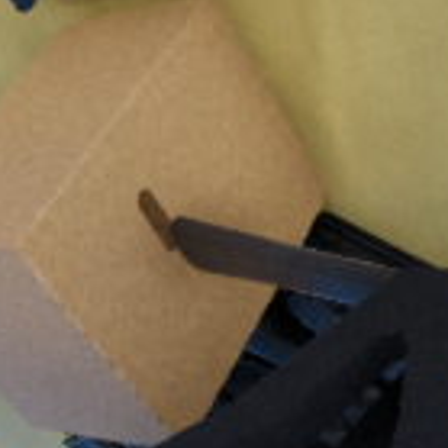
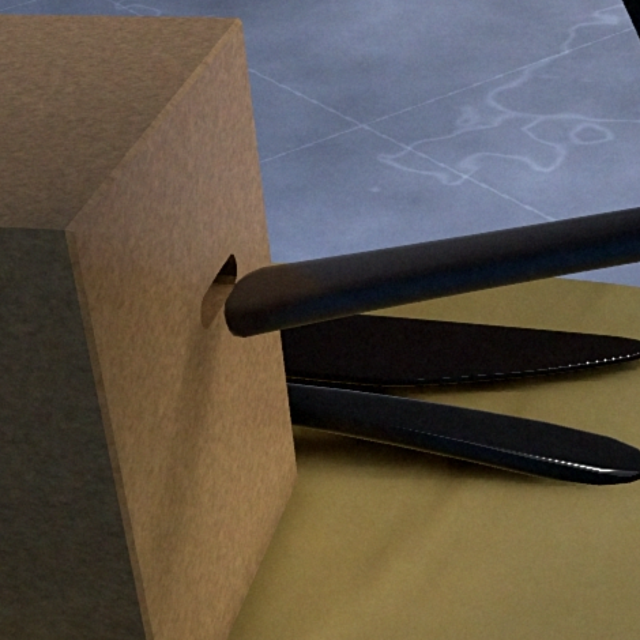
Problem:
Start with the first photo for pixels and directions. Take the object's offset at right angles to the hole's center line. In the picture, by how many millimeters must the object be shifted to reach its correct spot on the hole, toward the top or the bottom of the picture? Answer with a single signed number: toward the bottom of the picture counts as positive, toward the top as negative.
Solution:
-4.3 mm

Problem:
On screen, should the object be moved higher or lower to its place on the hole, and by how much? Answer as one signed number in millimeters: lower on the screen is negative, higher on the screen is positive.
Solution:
+4.3 mm

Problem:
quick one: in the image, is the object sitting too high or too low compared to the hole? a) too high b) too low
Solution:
b

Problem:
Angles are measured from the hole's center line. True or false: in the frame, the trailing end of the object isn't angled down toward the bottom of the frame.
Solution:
False

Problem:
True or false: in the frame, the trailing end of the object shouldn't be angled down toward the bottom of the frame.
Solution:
True

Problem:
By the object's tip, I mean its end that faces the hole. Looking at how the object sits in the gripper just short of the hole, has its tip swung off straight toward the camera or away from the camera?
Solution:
Its tip has swung 10° away from the camera.

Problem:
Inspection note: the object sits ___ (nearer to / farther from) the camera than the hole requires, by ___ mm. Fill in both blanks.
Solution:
Farther from, 2.6 mm
